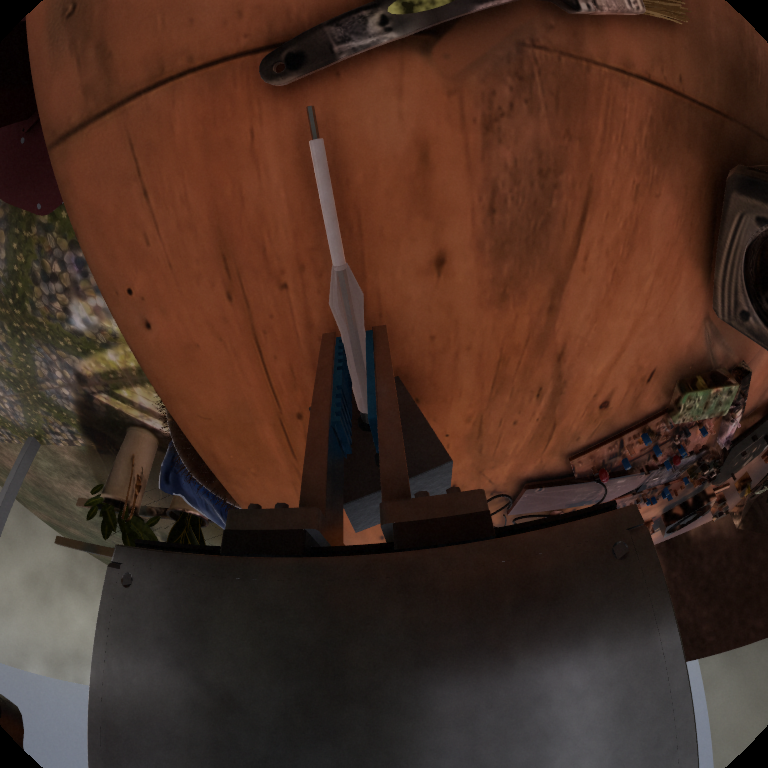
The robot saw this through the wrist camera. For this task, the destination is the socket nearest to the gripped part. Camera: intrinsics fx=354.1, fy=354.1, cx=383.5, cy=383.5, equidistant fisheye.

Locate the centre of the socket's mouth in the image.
(370, 421)
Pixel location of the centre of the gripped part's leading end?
(370, 417)
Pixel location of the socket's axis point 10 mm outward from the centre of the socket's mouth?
(367, 407)
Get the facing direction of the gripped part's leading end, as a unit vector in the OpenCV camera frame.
[0.13, 0.78, 0.62]
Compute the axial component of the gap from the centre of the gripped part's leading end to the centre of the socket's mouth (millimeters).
3 mm
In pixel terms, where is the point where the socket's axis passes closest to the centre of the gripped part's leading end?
(369, 417)
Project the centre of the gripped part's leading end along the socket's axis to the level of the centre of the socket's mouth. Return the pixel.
(371, 421)
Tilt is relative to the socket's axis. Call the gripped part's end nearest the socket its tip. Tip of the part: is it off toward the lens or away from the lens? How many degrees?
Toward the lens, 6°
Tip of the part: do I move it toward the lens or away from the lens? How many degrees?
Away from the lens, 6°
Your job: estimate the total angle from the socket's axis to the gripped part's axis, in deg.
6°
